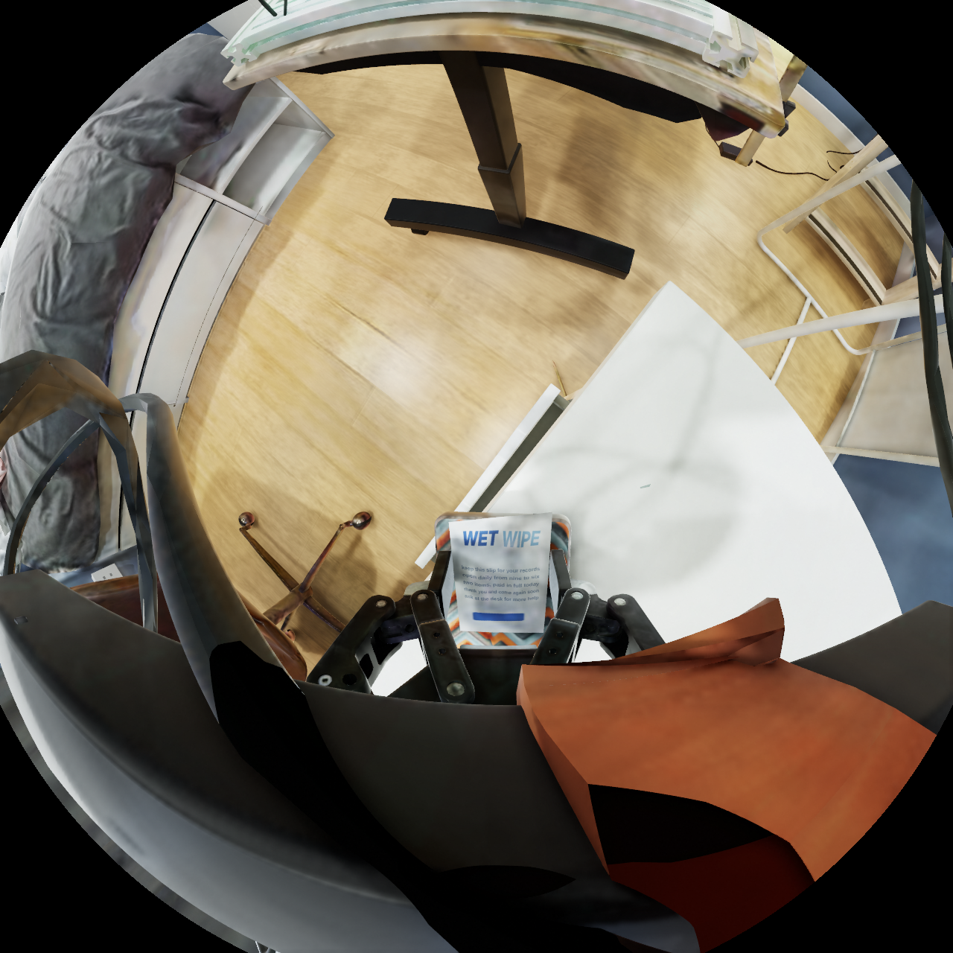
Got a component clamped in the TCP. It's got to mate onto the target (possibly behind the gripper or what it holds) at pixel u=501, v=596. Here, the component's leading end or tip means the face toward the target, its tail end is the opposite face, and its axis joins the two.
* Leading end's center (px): [500, 580]
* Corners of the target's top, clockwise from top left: [432, 515], [572, 519], [560, 662], [443, 653]
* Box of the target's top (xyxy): [432, 515, 572, 662]
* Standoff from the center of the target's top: 10.1 mm
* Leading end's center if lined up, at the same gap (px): [499, 605]

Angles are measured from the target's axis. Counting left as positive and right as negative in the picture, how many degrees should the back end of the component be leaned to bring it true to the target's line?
6°

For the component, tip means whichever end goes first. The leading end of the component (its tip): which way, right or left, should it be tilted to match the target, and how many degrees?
Right, 6°

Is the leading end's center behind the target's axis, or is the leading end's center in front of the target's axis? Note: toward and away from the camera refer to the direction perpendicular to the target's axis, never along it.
In front

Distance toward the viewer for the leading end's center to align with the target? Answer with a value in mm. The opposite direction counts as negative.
-16.7

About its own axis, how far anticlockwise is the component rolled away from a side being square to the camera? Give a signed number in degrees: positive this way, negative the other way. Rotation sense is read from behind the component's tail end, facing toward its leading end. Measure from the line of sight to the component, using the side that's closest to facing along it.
5

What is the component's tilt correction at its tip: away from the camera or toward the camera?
The tip needs 9° away from the camera.

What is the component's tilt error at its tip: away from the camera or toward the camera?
The tip is off by 9° toward the camera.
